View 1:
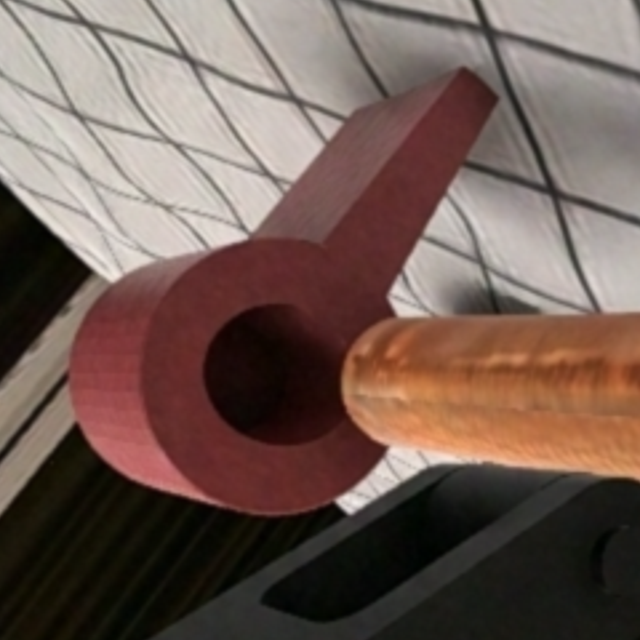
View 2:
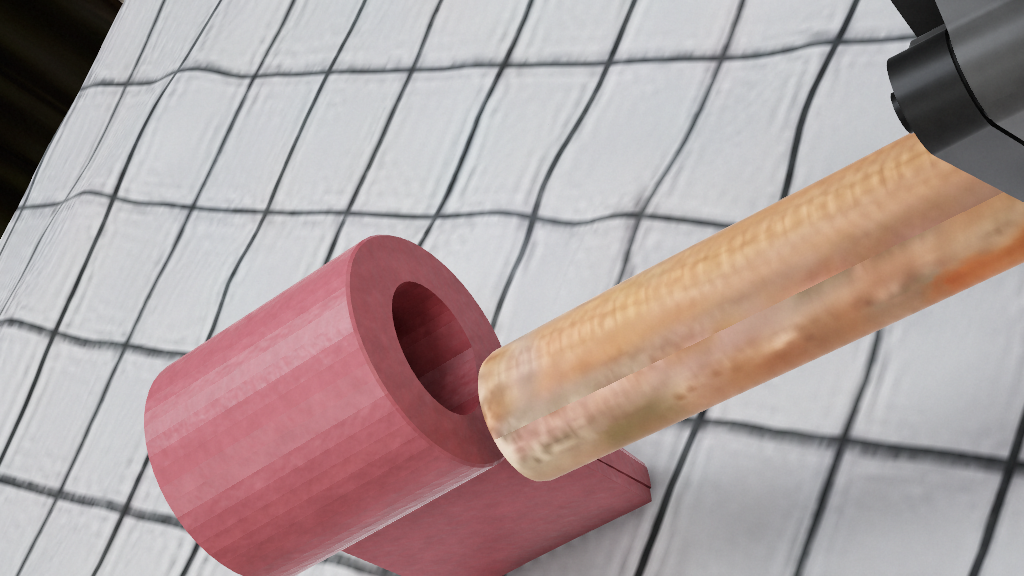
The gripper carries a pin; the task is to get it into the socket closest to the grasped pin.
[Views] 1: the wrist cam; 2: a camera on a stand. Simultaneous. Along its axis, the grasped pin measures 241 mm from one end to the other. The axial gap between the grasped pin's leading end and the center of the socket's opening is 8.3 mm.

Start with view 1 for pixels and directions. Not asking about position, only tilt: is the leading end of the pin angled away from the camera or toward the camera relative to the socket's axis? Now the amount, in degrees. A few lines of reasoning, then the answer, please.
If it were straight, the pin would be seen about 25° from end-on
It's seen about 27° from end-on
Its back end leans 27 - 25 = 2° away from the camera, so its leading end points toward the camera
So: Toward, 2 degrees
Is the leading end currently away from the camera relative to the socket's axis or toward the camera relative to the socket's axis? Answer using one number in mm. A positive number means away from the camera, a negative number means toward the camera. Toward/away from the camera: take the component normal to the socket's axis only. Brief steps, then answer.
View 1: leading end at x=403, y=382, socket at x=283, y=375
View 2: leading end at x=514, y=419, socket at x=437, y=347
Let g be the gap along the axis, d the offset away from view 1's camera, and s the offset downward in view 1
s ≈ 0.7 mm
In view 1 it looks 20.9 mm out along the axis: 0.34 g + 0.94 d = 20.9
In view 2 it looks 5.4 mm out along the axis: 0.88 g - 0.08 d - 0.47 s = 5.4
Solving: g = 8.3 mm, d = 19.2 mm
So: 19.2
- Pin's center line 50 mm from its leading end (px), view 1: x=558, y=389
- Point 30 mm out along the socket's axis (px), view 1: x=349, y=376
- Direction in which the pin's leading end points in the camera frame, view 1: [-0.62, 0.00, 0.79]
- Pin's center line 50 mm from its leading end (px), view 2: x=741, y=307
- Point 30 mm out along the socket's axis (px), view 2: x=561, y=273
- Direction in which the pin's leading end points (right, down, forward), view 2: [-0.79, 0.42, 0.45]
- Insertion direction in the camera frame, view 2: [-0.77, 0.47, 0.43]
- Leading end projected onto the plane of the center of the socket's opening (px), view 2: x=480, y=439
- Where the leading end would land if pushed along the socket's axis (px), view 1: x=384, y=381
